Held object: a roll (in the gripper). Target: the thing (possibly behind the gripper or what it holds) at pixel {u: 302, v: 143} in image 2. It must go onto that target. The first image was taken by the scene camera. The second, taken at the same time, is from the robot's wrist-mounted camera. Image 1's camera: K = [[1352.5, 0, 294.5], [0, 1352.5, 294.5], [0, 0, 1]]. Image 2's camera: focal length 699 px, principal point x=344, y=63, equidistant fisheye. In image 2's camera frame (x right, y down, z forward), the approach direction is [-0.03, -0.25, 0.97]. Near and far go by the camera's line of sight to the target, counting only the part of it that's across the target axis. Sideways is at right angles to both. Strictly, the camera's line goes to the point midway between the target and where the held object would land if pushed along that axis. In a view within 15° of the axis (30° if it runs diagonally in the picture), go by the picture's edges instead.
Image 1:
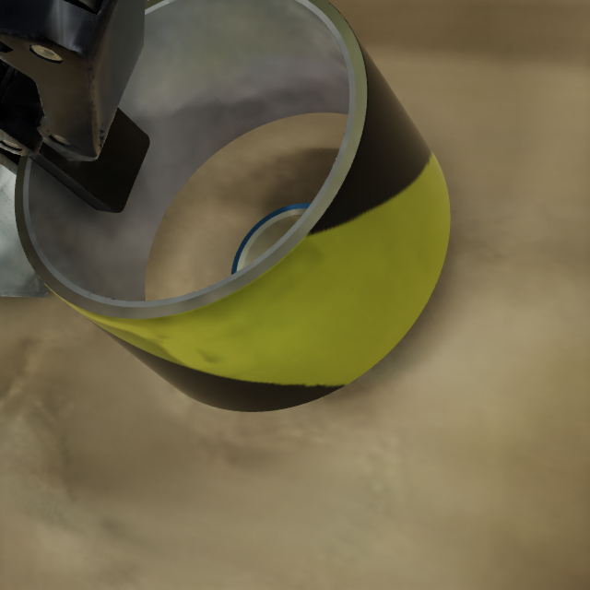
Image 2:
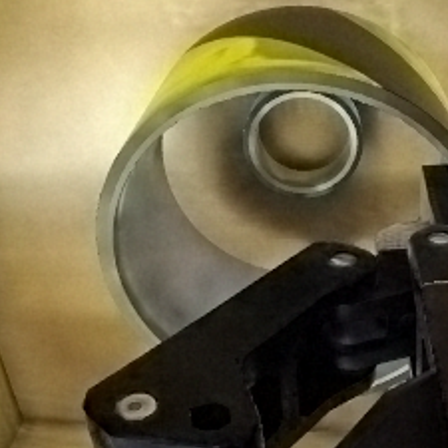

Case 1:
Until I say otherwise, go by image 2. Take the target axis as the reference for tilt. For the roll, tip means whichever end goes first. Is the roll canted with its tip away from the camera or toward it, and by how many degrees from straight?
Tip toward the camera, 2.9°

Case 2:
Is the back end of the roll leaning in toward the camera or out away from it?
away

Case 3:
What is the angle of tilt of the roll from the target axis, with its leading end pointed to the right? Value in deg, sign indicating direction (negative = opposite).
-0.2
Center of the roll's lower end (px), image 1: x=283, y=248
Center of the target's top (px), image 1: x=291, y=264
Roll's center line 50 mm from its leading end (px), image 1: x=186, y=143
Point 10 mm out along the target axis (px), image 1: x=273, y=248
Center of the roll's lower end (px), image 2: x=301, y=157
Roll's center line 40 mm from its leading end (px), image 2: x=295, y=233
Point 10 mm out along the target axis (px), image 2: x=301, y=157
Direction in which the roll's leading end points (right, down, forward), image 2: [-0.03, -0.30, 0.95]
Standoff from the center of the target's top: 6.3 mm
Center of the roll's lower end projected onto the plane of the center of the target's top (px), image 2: x=301, y=149
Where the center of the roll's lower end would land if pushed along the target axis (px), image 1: x=294, y=258

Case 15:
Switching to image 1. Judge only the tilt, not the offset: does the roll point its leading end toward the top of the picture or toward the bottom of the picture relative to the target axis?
Down

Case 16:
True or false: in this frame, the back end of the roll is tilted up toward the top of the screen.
True

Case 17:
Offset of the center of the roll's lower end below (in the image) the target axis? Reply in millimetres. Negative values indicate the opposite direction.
-1.7

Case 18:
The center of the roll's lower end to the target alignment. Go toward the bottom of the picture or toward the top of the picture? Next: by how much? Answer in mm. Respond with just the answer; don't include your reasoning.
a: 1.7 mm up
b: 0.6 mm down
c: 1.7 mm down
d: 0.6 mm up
c
